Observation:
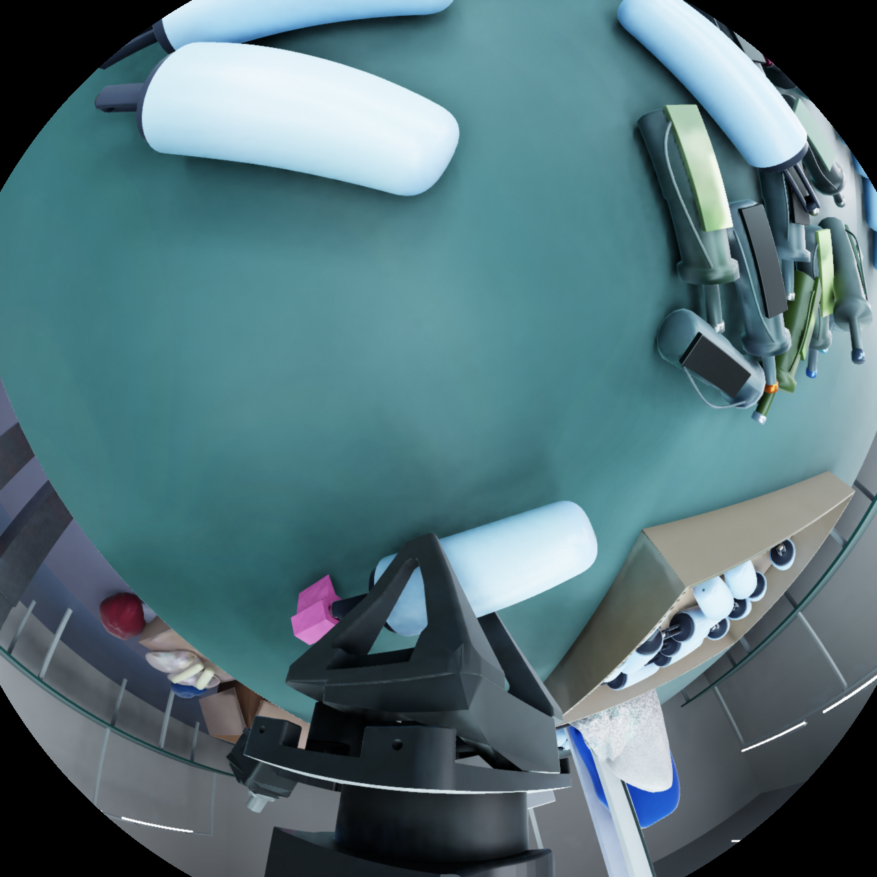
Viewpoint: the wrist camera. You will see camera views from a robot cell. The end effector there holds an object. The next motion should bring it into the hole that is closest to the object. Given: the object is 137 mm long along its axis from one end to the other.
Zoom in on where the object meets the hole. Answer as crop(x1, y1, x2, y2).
crop(280, 560, 380, 660)
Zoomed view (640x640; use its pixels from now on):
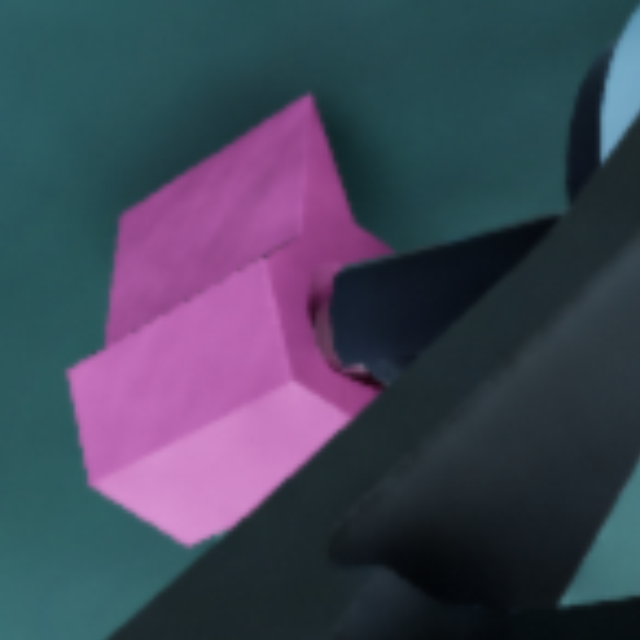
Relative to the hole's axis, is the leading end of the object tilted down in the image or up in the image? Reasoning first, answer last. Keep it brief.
Leading end at x=325, y=338
10 mm back along its center line: x=413, y=319
If it were straight, that would be at x=399, y=298
The difference has a component of 25.3 px down in the image
At about 12.2 px/mm, that's 25.3 / 12.2 = 2.1 mm
Its rear end leans asin(2.1 / 10) = 12° that way, so its leading end points up in the image
=> Up
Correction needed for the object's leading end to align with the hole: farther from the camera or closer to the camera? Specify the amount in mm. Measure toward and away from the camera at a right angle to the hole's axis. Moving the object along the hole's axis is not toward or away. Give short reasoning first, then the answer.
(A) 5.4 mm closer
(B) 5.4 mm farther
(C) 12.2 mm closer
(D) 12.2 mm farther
Leading end at x=325, y=338, hole at x=365, y=326
Gap along the axis ≈ 0.2 mm
Pushed straight in, it lands at x=323, y=339
Its miss has a component of 42.3 px closer to the camera
Scale that way ≈ 7.9 px/mm
Offset = 42.3 / 7.9 = 5.4 mm
=> B
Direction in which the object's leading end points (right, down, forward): [-0.87, 0.42, 0.26]
